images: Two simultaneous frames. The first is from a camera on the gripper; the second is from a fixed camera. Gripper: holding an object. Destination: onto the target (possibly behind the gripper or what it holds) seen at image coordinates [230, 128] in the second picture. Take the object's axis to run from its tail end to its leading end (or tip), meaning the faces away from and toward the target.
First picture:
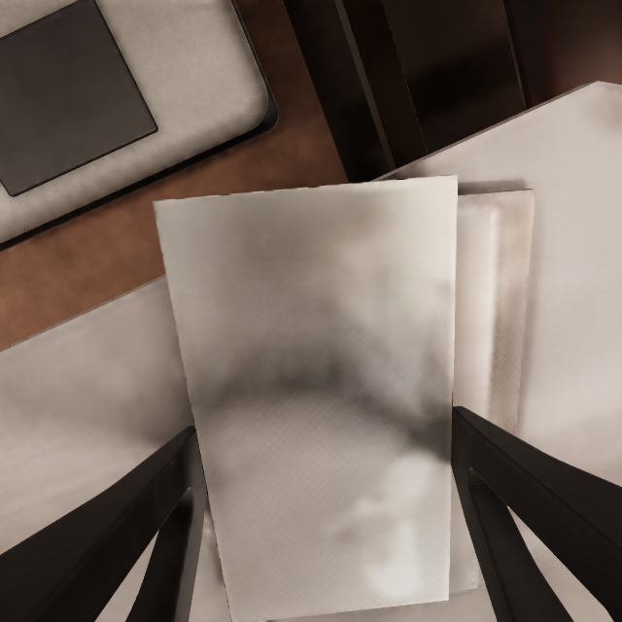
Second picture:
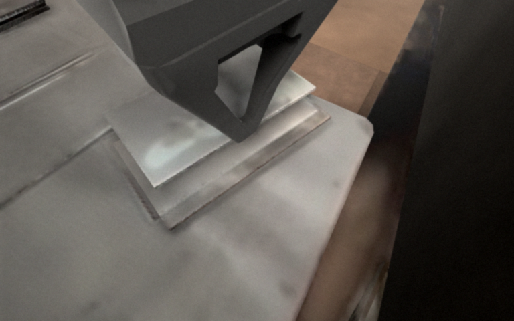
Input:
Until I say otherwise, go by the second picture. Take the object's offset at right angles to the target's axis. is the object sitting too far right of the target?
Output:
no
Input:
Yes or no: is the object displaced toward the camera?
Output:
No
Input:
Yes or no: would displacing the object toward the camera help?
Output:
Yes
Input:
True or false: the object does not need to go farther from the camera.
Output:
True
